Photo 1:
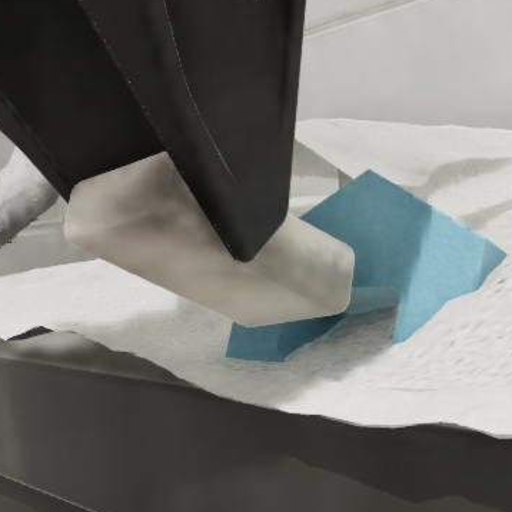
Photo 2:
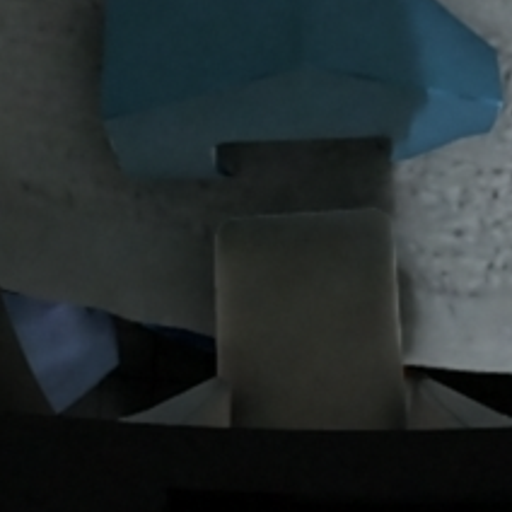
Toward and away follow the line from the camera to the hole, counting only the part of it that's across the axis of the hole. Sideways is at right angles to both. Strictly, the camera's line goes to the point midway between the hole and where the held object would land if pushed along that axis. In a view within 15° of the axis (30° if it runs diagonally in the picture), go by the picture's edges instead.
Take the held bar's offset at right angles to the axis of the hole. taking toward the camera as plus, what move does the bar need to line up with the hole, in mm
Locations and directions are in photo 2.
-3.3 mm

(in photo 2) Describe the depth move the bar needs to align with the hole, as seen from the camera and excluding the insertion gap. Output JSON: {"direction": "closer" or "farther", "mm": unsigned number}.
{"direction": "farther", "mm": 3.3}

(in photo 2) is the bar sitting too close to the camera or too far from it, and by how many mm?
too close to the camera, 3.3 mm
